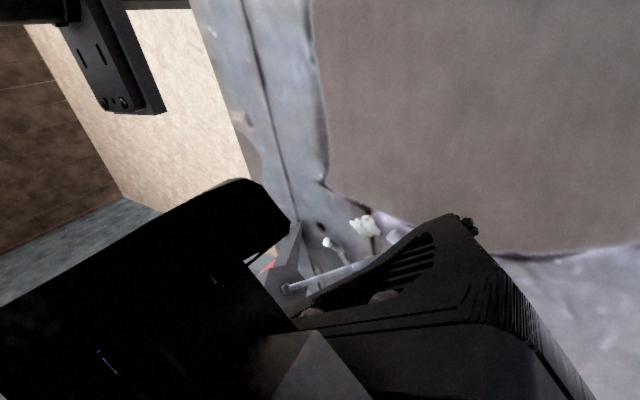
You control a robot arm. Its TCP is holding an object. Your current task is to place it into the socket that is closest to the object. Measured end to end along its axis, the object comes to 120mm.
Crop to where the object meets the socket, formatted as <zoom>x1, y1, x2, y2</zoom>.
<zoom>240, 240, 340, 340</zoom>
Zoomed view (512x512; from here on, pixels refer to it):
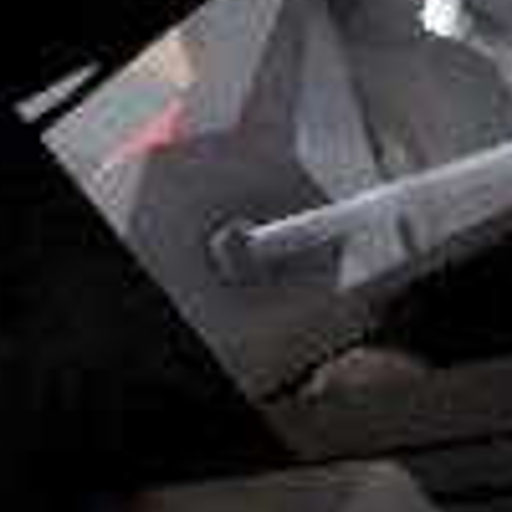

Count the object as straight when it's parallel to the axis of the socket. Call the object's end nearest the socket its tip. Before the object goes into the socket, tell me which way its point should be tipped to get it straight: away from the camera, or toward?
Away

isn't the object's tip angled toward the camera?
yes
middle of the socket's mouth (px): x=237, y=252
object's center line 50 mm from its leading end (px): x=497, y=164
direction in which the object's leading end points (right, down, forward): [-0.61, 0.40, 0.69]
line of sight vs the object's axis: 33°
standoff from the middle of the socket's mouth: 1 mm
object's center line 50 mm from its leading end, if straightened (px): x=465, y=163
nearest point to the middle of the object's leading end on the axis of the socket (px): x=240, y=251
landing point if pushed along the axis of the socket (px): x=233, y=255
